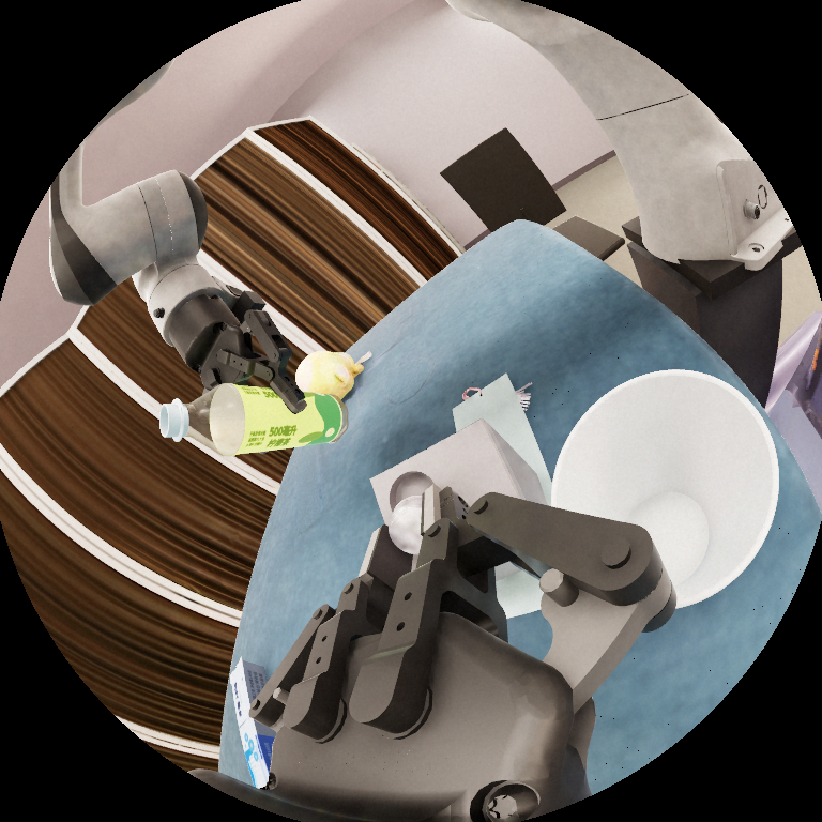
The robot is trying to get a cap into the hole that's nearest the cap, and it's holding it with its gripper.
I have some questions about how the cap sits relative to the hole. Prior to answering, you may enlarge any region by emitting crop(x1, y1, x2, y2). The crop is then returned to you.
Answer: crop(350, 450, 500, 600)
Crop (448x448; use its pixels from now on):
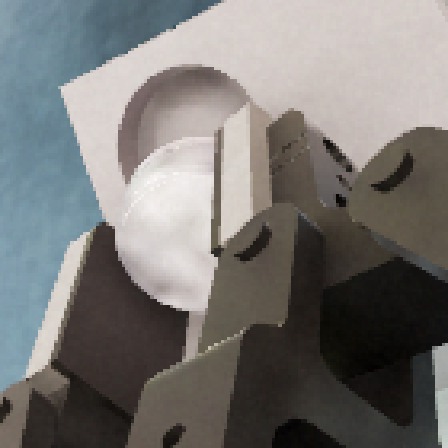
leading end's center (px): (208, 211)
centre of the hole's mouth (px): (187, 145)
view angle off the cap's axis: 28.2 deg
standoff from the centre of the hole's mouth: 10 mm
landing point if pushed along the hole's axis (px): (234, 206)

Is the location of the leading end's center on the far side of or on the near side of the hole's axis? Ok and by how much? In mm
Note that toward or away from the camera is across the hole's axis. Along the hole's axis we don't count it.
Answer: 8 mm to the near side

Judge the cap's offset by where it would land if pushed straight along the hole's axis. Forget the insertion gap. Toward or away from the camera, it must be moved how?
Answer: Away from the camera

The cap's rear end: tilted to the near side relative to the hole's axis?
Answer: yes

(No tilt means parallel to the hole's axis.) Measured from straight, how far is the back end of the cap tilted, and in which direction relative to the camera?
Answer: 17.0°, toward the camera
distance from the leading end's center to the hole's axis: 14 mm
